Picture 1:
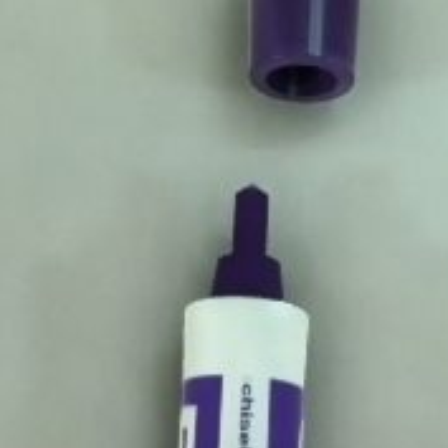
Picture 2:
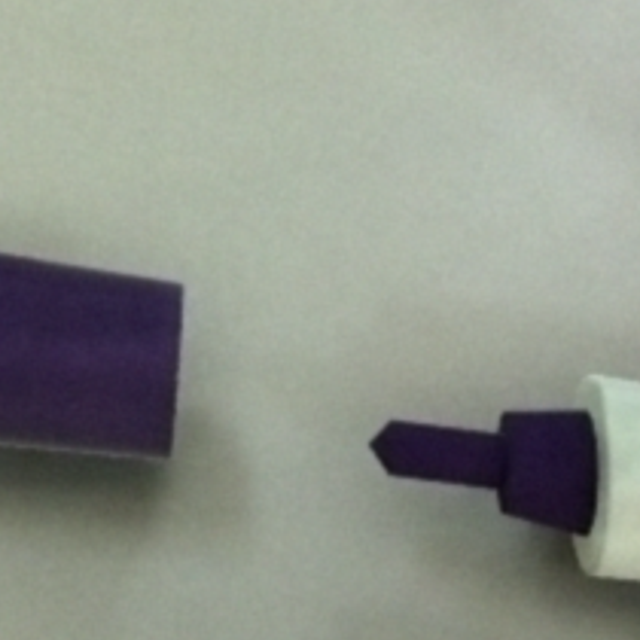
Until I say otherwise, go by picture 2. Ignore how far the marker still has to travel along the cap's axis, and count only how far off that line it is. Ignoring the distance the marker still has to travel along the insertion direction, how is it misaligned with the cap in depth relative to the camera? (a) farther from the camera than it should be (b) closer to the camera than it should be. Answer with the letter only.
b
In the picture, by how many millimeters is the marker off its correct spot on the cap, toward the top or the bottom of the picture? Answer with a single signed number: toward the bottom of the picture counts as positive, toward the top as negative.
+4.3 mm
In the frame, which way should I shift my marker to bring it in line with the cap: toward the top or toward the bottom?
top
